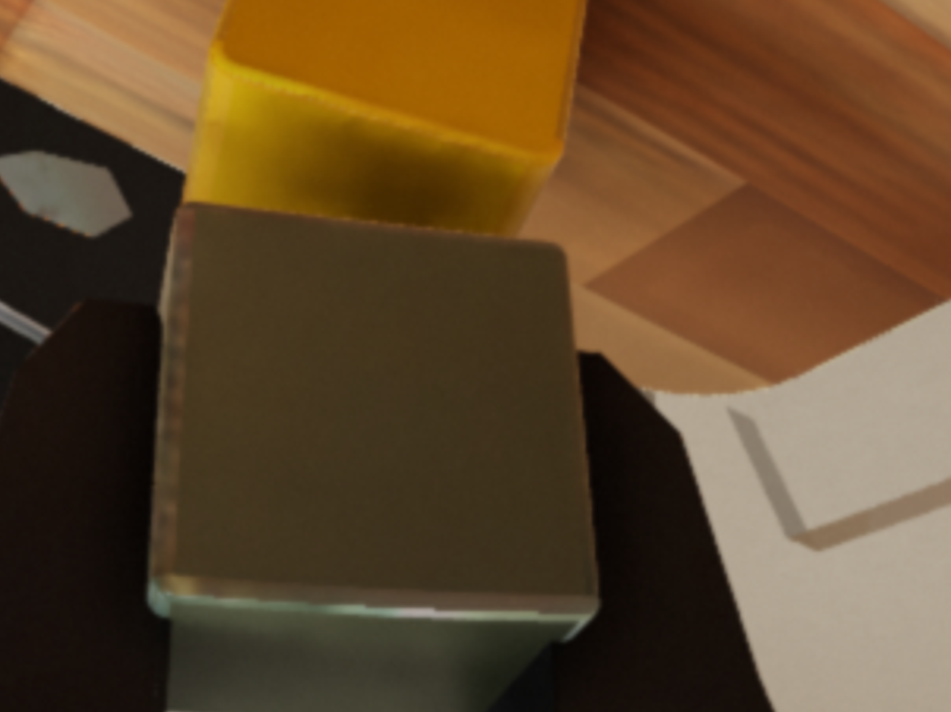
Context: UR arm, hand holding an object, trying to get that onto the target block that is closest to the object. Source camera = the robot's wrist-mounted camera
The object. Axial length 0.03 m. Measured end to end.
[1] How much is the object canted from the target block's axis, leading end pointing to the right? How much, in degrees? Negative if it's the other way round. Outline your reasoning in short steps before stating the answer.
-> Leading end at (340, 313)
30 mm back along its center line: (344, 671)
If it were straight, that would be at (253, 661)
The difference has a component of 90.6 px to the right
At about 14.08 px/mm, that's 90.6 / 14.08 = 6.4 mm
Its rear end leans asin(6.4 / 30) = 12° that way, so its leading end points to the left
=> -12
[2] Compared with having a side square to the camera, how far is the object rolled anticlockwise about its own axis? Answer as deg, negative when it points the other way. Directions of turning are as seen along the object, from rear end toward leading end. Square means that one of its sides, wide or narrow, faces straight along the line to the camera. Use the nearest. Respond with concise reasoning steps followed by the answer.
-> Across its leading end, its midline runs from (158, 295) to (516, 328)
Square to the camera, that would run from (159, 312) to (522, 311)
So it's rolled about 10° clockwise
=> -10
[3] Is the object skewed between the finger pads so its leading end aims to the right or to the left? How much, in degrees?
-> left, 1°
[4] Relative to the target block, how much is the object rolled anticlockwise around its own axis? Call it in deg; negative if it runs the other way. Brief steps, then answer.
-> Across its leading end, its midline runs from (158, 295) to (516, 328)
Matched to the target block, that would run from (158, 295) to (516, 328)
So it's rolled about 0°
=> 0
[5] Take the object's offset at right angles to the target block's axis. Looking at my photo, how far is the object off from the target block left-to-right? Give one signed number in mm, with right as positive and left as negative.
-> +1.5 mm
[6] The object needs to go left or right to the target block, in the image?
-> Left
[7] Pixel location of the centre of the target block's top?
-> (347, 217)
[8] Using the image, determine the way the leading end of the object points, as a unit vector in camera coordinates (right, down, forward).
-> [-0.04, -0.76, 0.65]
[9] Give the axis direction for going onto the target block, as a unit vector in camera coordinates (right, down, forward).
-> [0.17, -0.74, 0.65]
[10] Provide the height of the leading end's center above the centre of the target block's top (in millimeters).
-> 9.7 mm
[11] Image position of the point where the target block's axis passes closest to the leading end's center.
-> (322, 313)
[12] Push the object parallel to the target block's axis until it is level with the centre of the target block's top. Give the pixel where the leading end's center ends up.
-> (365, 216)
